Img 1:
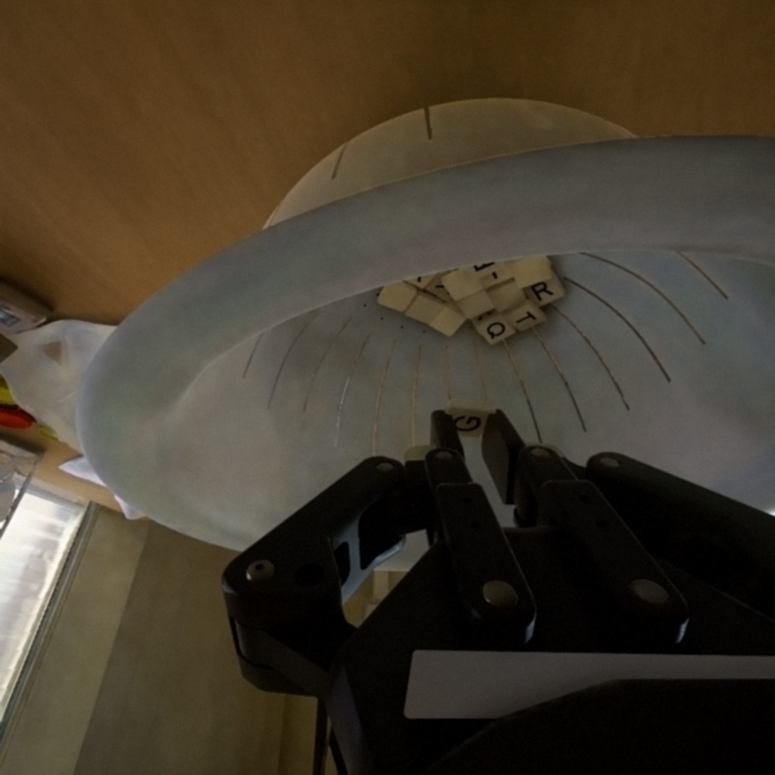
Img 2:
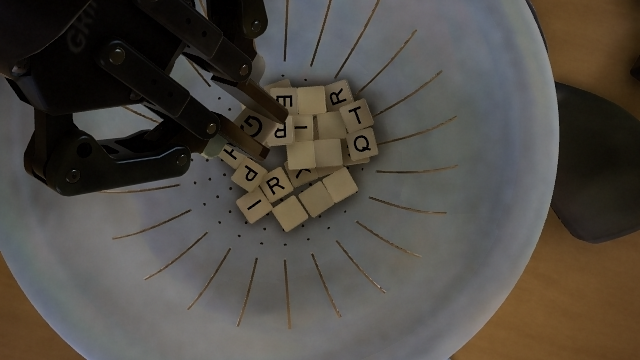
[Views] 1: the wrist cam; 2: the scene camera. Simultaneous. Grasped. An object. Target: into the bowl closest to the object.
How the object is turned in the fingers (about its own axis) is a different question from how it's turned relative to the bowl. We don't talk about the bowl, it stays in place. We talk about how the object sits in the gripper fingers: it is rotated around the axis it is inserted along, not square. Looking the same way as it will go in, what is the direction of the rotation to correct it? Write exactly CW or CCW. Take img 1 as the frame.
CCW
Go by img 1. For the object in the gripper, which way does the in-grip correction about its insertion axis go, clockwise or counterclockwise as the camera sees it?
counterclockwise
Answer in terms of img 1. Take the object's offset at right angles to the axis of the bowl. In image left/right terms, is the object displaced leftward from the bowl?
Yes
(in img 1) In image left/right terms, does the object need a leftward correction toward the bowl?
No
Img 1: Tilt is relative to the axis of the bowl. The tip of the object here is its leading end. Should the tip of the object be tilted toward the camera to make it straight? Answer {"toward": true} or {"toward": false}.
{"toward": true}
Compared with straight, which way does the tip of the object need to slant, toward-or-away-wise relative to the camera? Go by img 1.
Toward the camera
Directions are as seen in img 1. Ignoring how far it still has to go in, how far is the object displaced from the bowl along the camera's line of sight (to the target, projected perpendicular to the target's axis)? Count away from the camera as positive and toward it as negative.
-12 mm
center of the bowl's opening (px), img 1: (464, 371)
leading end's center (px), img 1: (464, 414)
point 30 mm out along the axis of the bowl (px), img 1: (471, 427)
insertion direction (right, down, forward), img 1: [-0.01, -0.83, 0.56]
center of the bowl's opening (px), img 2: (277, 140)
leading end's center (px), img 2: (253, 129)
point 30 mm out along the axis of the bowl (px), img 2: (275, 131)
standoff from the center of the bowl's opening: 30 mm
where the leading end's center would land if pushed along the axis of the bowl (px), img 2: (256, 139)
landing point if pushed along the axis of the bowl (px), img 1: (457, 357)
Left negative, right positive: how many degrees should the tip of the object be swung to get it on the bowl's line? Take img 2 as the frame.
-5°
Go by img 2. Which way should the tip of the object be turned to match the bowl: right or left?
Left
